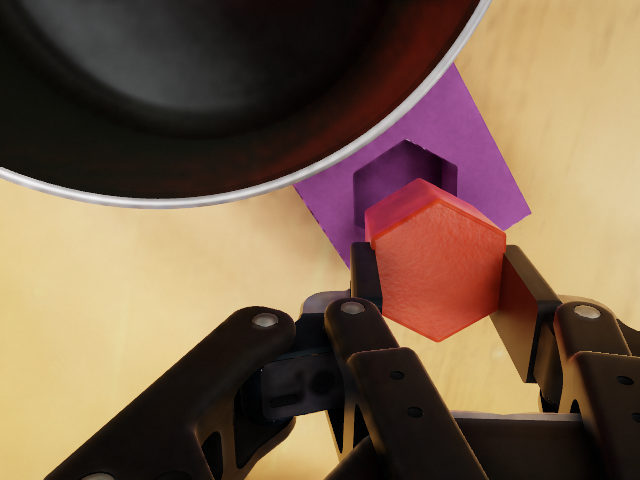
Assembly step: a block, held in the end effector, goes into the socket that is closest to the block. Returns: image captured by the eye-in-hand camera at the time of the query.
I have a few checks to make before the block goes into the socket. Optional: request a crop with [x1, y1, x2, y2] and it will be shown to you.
[260, 30, 560, 330]
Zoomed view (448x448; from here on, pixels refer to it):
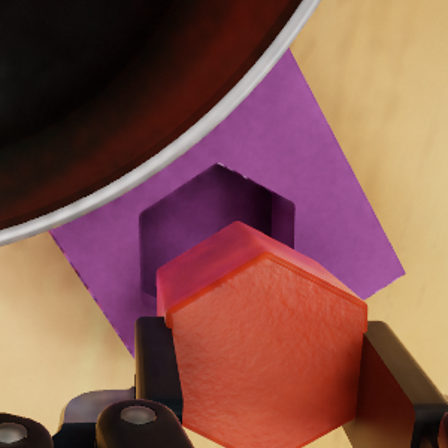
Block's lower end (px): (236, 310)
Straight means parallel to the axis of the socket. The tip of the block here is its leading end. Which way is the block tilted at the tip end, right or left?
Right
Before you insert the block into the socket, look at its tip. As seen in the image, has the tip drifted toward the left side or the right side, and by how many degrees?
The right side, 9 degrees
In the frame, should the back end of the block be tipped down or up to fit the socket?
down
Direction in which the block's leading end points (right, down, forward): [0.03, -0.25, 0.97]
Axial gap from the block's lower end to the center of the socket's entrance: 10 mm
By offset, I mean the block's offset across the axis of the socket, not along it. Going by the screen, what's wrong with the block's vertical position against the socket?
It's low
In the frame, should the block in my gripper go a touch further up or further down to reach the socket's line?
up
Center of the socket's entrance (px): (217, 253)
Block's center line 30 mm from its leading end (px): (258, 348)
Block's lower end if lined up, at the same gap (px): (230, 264)
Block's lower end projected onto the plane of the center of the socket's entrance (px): (224, 298)
